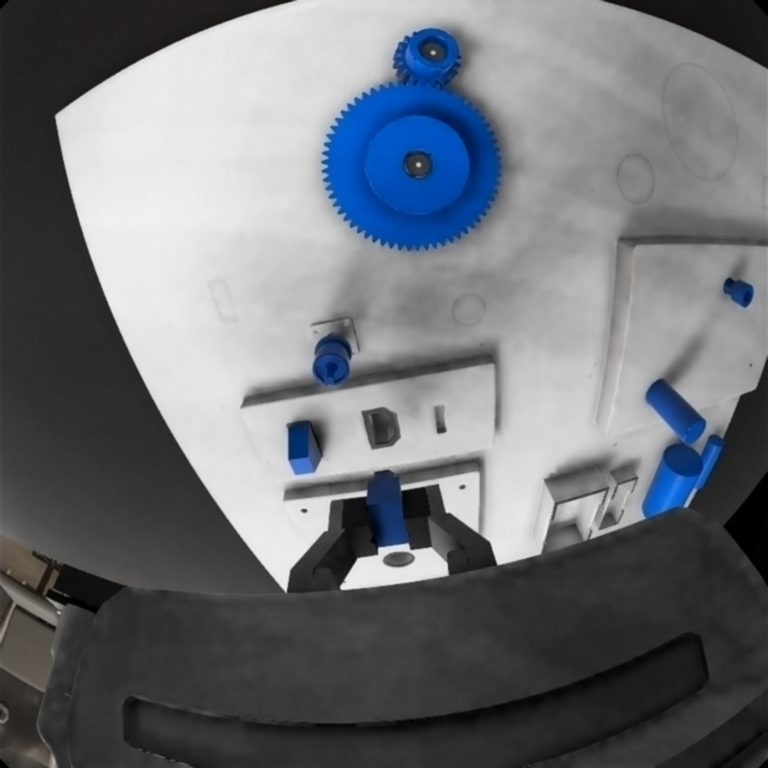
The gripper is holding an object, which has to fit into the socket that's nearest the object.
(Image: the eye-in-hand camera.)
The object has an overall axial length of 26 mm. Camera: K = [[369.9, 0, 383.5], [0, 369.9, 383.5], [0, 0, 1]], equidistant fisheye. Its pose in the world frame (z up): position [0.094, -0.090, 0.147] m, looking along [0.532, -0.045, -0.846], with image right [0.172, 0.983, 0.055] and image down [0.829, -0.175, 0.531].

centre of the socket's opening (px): (382,428)
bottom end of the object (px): (387,486)
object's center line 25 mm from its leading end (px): (388,523)
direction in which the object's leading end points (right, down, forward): [-0.02, -0.30, 0.95]
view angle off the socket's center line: 39 degrees
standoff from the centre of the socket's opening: 27.4 mm
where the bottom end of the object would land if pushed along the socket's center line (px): (383,443)

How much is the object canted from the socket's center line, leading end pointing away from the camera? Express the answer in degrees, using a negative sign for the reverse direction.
15

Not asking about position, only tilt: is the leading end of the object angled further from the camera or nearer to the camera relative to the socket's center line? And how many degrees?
further, 15 degrees

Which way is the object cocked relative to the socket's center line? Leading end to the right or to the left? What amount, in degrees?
right, 1 degree

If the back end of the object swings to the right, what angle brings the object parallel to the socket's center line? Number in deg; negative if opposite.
1

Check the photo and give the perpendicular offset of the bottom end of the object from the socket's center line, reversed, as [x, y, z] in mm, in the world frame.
[-9.4, 1.0, 0.0]

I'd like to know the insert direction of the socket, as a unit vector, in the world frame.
[0.00, 0.00, -1.00]

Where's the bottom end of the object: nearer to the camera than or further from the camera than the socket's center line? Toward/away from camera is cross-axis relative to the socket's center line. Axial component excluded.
further
